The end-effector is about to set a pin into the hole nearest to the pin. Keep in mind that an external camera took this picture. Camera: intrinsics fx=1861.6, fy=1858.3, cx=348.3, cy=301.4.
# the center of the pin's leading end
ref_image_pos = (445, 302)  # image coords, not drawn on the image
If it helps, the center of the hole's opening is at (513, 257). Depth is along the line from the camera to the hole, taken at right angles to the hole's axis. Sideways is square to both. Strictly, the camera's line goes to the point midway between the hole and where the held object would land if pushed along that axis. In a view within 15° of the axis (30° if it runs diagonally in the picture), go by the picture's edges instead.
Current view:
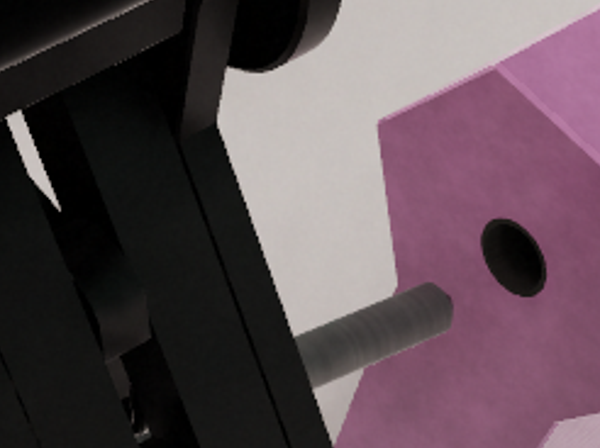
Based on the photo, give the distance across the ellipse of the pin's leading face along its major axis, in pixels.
54
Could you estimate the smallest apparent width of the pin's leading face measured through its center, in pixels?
32
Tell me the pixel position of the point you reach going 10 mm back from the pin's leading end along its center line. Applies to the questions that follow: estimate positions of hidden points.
(362, 338)
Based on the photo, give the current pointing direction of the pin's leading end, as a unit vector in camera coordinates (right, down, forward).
[0.77, -0.32, 0.55]
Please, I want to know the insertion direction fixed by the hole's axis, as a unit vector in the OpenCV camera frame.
[0.72, -0.43, 0.55]
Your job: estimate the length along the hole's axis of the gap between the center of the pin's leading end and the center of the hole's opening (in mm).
8
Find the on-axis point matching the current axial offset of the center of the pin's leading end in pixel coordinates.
(453, 295)
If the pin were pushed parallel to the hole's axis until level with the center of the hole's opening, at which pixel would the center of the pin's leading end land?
(504, 265)
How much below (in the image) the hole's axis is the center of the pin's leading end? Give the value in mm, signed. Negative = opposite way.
0
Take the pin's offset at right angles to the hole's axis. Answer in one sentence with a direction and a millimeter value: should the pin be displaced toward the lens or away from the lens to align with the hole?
It should be displaced 2 mm toward the lens.
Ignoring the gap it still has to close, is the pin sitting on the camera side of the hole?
No
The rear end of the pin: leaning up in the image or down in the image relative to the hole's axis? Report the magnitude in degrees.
7 degrees up
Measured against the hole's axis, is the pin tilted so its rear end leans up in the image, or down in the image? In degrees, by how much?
7 degrees up
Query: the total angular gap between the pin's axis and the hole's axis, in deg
7
